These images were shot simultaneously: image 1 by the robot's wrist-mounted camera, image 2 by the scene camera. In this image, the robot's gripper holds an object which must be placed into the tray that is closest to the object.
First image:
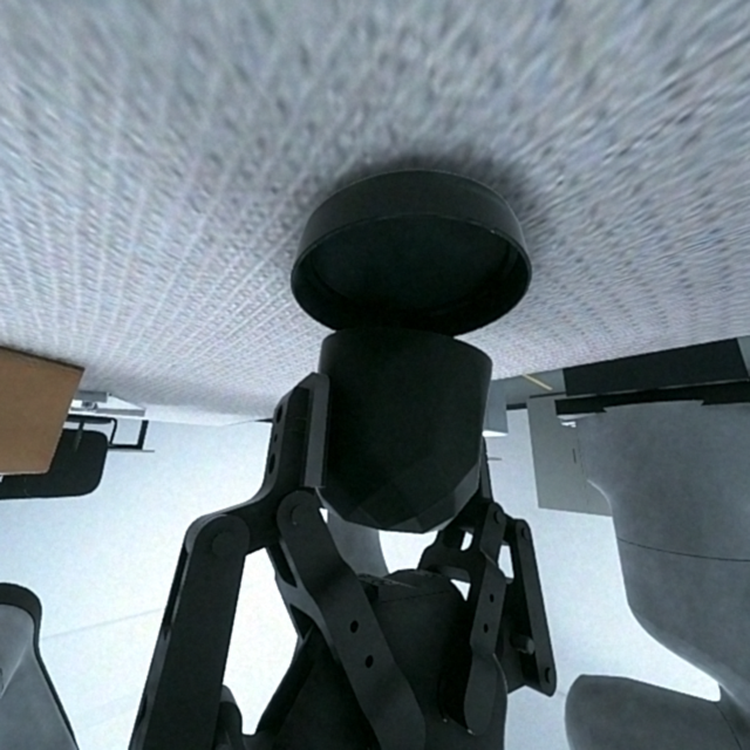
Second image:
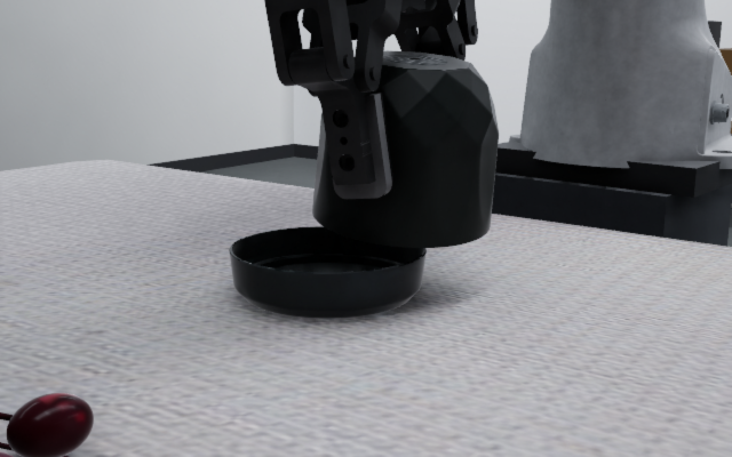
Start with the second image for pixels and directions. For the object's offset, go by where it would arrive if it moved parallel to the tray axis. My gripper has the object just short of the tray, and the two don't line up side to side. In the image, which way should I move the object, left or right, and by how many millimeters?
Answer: Left, 30 mm
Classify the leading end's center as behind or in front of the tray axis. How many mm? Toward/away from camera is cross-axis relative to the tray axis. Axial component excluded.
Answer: behind, 6 mm
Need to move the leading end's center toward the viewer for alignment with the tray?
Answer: yes
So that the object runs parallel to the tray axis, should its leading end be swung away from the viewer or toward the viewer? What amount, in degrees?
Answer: toward, 7°
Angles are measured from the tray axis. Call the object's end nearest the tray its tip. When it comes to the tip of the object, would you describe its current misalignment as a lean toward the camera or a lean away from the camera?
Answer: Away
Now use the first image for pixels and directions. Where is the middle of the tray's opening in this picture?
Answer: (406, 300)
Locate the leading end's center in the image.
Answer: (404, 360)
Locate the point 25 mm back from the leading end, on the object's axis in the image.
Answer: (396, 415)
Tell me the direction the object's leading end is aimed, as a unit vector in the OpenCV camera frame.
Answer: [0.15, -0.96, 0.23]
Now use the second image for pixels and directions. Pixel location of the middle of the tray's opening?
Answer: (328, 247)
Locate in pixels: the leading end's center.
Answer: (401, 216)
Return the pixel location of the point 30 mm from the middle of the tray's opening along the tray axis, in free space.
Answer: (328, 176)
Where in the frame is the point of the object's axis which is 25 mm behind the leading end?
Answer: (406, 158)
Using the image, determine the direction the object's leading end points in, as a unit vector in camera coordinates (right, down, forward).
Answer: [-0.07, 0.94, 0.33]
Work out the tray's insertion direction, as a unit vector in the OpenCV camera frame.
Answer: [-0.01, 0.98, 0.22]
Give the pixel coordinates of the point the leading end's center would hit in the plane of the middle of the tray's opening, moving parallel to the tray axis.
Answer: (400, 245)
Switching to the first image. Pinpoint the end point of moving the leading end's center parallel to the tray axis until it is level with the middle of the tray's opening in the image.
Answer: (404, 334)
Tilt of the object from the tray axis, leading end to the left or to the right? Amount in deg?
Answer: right, 7°
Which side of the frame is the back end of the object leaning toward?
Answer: Left
